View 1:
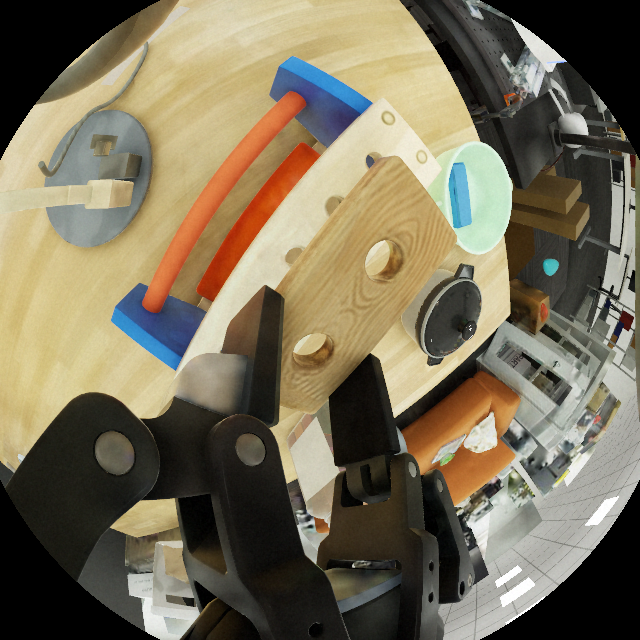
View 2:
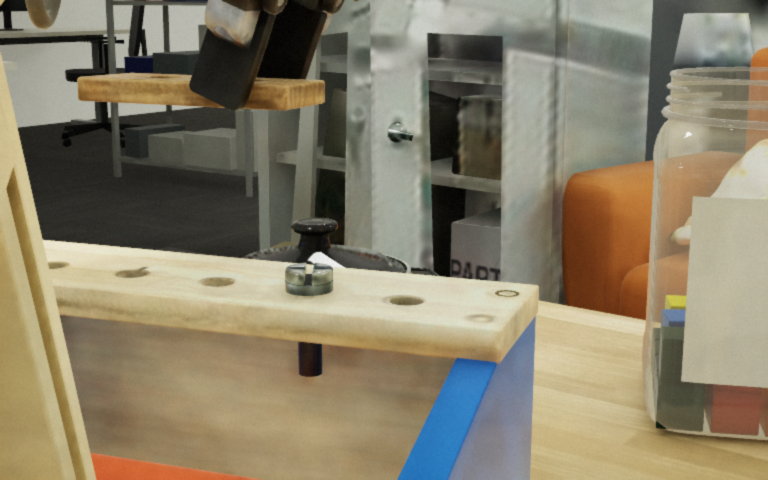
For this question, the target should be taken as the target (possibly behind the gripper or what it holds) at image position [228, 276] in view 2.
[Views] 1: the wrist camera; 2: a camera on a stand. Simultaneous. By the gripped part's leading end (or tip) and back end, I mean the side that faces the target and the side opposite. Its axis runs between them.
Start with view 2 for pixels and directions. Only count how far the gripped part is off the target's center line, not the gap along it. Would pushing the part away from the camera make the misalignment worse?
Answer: No
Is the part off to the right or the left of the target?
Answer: It's off to the left.
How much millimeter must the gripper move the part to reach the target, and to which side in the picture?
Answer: 8.3 mm to the right
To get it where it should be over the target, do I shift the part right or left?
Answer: right
